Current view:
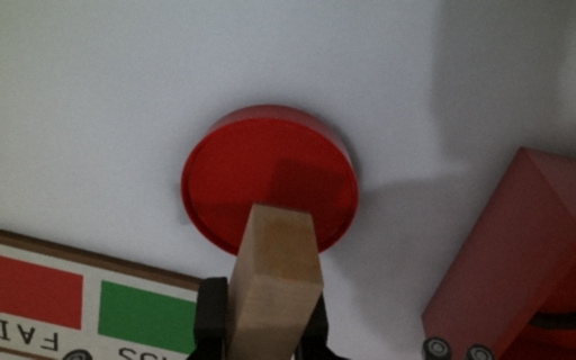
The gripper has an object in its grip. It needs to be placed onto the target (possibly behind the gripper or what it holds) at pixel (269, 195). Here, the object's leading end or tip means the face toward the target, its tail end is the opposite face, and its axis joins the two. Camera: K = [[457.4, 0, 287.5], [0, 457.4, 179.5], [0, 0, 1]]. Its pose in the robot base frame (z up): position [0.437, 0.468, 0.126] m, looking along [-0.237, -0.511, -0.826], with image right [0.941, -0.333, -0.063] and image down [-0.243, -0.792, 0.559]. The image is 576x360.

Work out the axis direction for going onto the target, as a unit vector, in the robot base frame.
[0.00, 0.00, -1.00]
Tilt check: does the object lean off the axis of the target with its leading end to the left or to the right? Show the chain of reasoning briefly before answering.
Leading end at (262, 261)
20 mm back along its center line: (264, 313)
If it were straight, that would be at (254, 314)
The difference has a component of 9.6 px to the right
At about 3.73 px/mm, that's 9.6 / 3.73 = 2.6 mm
Its tail end leans asin(2.6 / 20) = 7° that way, so its leading end points to the left
Final answer: left
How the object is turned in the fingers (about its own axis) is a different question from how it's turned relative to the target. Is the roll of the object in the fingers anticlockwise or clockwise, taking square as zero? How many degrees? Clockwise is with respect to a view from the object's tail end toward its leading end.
clockwise, 13 degrees
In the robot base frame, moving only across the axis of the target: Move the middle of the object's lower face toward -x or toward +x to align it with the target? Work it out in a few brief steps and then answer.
Move to the right ≈ -1.3 mm, along [0.88, -0.47, 0.00]
Move away from the viewer ≈ -4.4 mm, along [-0.47, -0.88, 0.00]
x: -1.3 × 0.88 + -4.4 × -0.47 = 0.9 mm
Final answer: +x
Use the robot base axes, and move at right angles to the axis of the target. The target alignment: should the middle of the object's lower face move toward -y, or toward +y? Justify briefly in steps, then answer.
Move to the right ≈ -1.3 mm, along [0.88, -0.47, 0.00]
Move away from the viewer ≈ -4.4 mm, along [-0.47, -0.88, 0.00]
y: -1.3 × -0.47 + -4.4 × -0.88 = 4.5 mm
Final answer: +y
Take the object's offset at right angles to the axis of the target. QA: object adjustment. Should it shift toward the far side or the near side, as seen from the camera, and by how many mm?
Near side, 4.4 mm
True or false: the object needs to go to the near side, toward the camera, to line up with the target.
True
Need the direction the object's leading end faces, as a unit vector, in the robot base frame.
[-0.13, 0.03, -0.99]
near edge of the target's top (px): (281, 120)
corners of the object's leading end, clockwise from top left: (254, 200), (308, 210), (269, 312), (222, 305)
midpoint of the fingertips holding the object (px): (260, 288)
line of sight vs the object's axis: 43 degrees
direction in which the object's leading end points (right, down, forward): [-0.07, -0.55, 0.83]
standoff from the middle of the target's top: 27.9 mm
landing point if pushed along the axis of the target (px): (271, 205)
